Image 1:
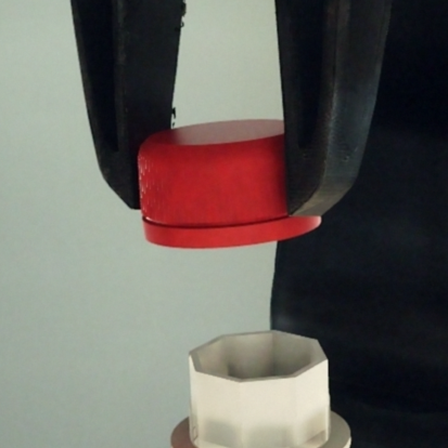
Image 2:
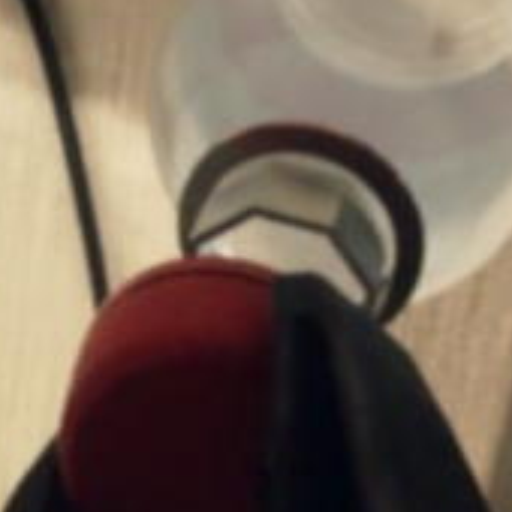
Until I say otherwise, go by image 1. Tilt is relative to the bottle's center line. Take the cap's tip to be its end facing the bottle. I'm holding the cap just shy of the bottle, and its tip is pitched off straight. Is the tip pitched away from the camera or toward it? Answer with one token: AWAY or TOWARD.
TOWARD

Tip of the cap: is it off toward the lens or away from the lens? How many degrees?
Toward the lens, 6°

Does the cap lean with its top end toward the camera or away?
away

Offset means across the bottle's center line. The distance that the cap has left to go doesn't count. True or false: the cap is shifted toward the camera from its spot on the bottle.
True

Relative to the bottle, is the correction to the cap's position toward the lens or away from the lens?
Away from the lens

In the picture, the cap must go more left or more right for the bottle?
More right

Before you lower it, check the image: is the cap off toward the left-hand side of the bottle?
Yes

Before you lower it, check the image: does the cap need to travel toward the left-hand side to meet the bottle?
No

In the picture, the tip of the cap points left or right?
right

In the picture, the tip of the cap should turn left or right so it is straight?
left
